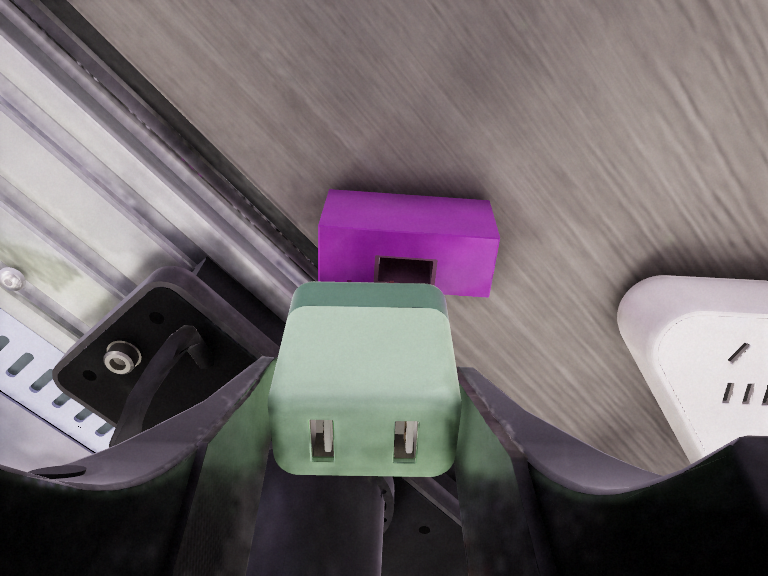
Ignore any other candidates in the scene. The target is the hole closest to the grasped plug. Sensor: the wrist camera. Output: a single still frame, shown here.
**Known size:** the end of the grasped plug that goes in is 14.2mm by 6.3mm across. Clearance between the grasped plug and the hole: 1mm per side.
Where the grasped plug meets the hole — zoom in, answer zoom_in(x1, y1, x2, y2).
zoom_in(250, 180, 480, 410)
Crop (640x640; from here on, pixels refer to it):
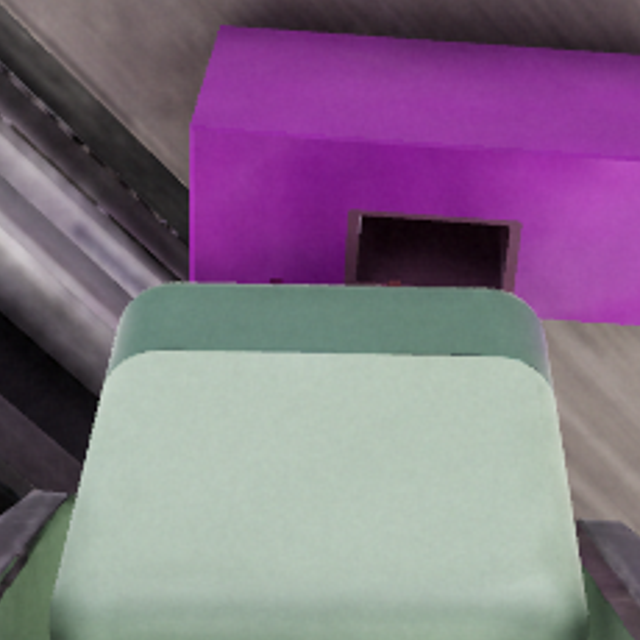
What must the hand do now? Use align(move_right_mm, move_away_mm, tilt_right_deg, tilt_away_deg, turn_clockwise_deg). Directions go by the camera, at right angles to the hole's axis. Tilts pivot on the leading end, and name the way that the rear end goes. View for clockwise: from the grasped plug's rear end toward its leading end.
align(10.2, -5.3, -2, -1, 2)
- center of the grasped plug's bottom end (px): [335, 299]
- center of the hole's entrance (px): [431, 253]
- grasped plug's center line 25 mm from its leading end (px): [329, 440]
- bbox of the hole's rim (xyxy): [355, 215, 510, 291]
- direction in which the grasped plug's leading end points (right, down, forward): [0.00, -0.54, 0.84]
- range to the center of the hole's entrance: 17.6 cm
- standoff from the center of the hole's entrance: 2.1 mm
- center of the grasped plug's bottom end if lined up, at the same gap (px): [431, 263]
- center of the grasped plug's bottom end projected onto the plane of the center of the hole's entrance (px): [336, 289]
